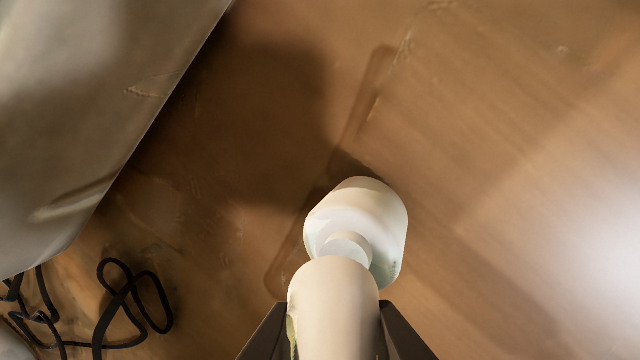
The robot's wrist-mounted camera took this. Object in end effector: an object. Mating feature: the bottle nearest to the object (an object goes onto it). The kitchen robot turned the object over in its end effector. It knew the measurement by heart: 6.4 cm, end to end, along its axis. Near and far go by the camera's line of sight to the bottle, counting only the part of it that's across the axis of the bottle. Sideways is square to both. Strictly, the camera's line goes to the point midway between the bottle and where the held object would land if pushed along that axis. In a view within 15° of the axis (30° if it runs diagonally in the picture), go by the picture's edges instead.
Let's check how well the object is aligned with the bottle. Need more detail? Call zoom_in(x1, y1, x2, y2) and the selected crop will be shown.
zoom_in(250, 150, 460, 360)
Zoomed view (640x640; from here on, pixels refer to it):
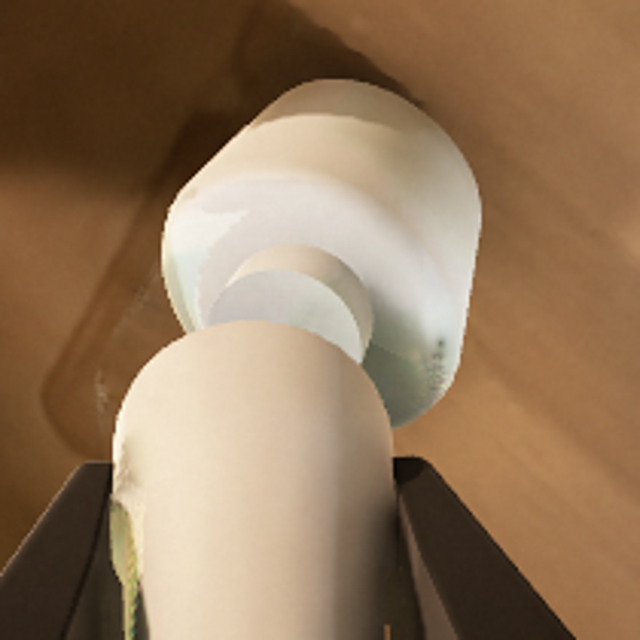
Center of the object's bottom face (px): (253, 435)
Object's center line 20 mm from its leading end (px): (252, 595)
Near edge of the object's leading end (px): (311, 326)
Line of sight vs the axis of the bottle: 25.9 deg
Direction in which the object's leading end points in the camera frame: [0.03, -0.34, 0.94]
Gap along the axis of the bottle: 14.4 mm
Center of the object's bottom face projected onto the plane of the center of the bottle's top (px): (286, 369)
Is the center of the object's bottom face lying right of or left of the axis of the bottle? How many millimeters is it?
Right, 1.5 mm
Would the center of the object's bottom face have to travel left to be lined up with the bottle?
Yes
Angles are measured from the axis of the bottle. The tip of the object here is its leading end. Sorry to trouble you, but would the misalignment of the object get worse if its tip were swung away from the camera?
No
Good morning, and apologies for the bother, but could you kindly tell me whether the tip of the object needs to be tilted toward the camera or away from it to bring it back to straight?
Away
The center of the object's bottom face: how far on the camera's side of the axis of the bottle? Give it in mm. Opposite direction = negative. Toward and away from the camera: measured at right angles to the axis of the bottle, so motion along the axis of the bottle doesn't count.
-2.2
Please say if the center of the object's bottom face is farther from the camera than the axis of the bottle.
Yes
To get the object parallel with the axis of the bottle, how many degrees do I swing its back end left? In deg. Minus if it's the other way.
15.2
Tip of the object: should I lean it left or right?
Right.
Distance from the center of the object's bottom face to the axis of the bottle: 2.7 mm
